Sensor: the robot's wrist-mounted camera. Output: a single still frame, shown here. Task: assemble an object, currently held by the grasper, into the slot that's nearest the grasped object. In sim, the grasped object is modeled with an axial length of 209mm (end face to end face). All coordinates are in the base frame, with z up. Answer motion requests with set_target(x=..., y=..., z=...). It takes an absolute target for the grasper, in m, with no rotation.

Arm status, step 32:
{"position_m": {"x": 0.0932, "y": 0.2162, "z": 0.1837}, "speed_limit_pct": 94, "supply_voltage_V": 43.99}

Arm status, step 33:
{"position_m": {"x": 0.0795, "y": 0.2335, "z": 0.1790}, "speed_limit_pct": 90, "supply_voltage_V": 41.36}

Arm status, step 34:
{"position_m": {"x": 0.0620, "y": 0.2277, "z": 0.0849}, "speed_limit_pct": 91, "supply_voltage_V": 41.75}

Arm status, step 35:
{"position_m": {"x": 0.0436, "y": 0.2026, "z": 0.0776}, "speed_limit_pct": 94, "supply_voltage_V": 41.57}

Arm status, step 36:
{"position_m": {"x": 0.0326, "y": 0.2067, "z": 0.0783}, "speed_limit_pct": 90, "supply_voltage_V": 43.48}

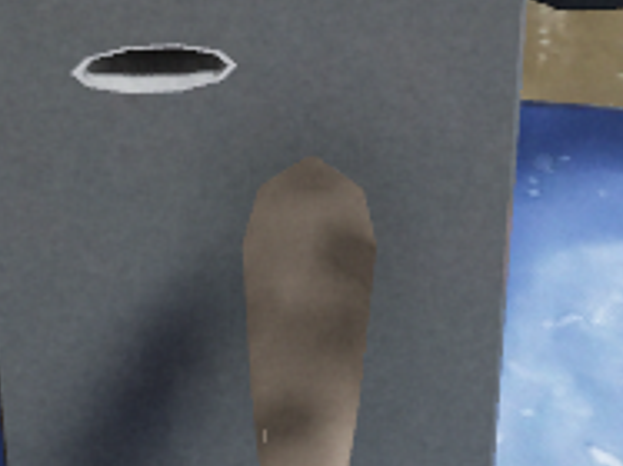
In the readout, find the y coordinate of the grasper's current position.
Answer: 0.2067
